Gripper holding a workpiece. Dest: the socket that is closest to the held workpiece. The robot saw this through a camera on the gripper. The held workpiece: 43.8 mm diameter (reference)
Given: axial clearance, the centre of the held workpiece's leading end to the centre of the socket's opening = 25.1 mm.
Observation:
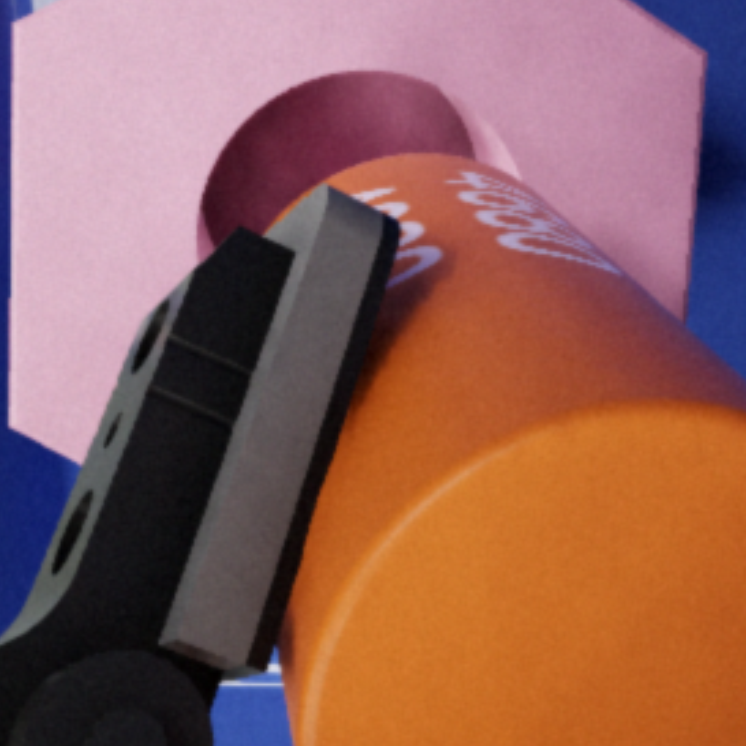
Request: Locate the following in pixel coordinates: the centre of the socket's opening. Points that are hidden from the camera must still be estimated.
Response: (365, 236)

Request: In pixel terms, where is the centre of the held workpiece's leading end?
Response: (414, 334)

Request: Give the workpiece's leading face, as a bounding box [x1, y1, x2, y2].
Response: [224, 151, 593, 506]

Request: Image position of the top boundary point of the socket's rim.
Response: (364, 70)

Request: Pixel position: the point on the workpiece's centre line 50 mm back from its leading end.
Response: (527, 536)

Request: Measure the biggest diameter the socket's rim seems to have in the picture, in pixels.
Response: 335 px

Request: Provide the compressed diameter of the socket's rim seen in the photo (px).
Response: 323 px

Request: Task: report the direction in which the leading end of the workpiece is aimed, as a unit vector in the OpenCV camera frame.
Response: [-0.21, -0.22, 0.95]

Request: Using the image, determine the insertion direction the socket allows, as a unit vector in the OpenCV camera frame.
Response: [-0.16, -0.14, 0.98]

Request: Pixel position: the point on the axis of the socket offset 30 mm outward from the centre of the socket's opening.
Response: (392, 289)

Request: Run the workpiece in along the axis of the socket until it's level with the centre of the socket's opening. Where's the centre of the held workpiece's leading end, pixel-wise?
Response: (389, 284)

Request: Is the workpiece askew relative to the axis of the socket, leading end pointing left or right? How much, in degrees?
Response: left, 3.3 degrees

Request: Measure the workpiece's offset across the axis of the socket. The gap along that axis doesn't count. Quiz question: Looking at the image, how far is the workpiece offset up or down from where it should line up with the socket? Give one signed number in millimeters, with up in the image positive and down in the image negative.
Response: -7 mm

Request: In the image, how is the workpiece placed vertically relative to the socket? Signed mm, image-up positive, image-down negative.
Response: -7 mm

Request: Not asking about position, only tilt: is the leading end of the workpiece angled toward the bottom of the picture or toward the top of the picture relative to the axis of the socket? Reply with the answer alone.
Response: up

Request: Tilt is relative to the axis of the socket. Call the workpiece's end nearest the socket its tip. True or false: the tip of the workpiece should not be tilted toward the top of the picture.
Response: True
